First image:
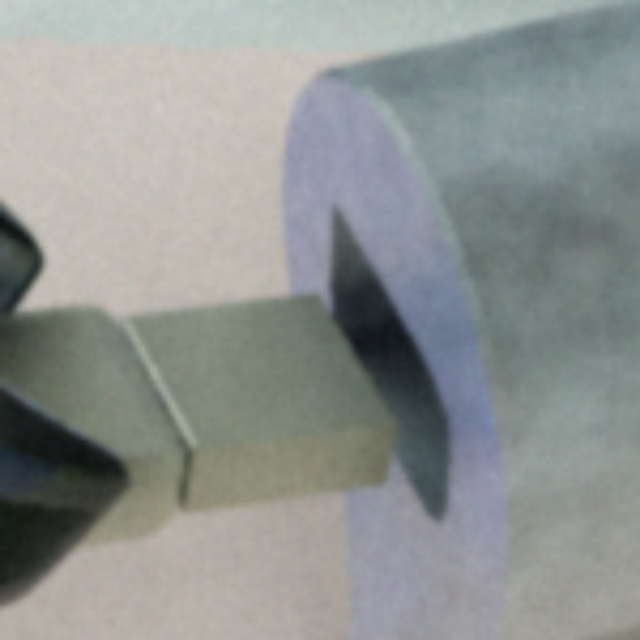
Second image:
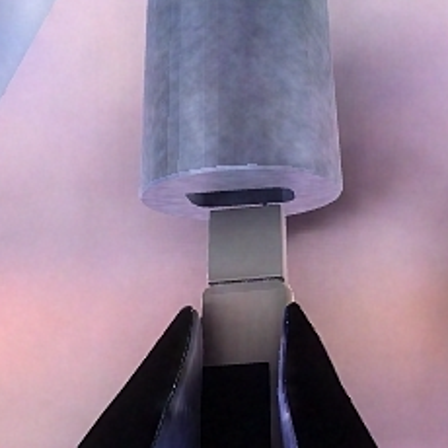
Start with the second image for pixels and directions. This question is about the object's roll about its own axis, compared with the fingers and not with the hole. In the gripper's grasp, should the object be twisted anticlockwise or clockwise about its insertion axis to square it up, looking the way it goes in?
Clockwise
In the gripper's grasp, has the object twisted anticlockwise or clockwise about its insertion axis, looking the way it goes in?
Anticlockwise
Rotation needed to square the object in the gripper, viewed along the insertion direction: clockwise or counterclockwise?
Clockwise
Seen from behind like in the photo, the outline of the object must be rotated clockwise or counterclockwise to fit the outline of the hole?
clockwise
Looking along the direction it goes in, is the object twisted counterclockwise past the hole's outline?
Yes.
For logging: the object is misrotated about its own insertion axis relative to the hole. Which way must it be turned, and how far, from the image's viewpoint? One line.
clockwise 4.2 degrees
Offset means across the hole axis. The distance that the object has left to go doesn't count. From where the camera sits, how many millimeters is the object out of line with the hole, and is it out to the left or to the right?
0.8 mm, to the right
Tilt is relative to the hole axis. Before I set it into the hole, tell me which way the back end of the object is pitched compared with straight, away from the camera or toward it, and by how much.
Toward the camera by 8.4°
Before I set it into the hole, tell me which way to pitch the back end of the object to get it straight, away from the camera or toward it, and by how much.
Away from the camera by 8.4°
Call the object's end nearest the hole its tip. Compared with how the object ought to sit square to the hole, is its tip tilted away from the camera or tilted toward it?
Away from the camera
